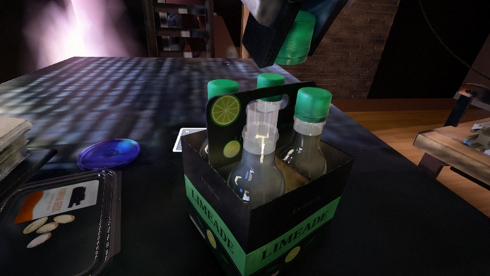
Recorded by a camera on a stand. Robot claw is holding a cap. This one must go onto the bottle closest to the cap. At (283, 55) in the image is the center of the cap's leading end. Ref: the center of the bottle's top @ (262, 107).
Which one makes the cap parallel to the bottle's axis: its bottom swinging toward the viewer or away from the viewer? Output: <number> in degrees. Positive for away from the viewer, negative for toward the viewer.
-12.8
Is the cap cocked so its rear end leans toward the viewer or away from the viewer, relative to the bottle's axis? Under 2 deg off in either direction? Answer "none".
toward
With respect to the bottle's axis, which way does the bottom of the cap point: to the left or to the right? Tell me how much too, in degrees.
1.6 deg left
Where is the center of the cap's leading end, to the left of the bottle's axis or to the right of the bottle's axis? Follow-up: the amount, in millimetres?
9.3 mm right
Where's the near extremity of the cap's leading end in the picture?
(283, 65)
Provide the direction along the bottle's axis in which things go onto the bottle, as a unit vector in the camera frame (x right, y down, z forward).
[-0.04, 0.87, 0.50]
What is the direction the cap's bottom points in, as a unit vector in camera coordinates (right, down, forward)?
[-0.04, 0.73, 0.68]
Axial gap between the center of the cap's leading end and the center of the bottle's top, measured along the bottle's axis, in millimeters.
33.4 mm
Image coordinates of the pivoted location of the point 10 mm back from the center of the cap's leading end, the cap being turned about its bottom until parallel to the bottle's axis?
(286, 35)
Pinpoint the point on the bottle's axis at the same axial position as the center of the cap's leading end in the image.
(267, 53)
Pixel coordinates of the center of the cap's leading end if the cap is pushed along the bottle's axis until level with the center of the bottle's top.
(276, 110)
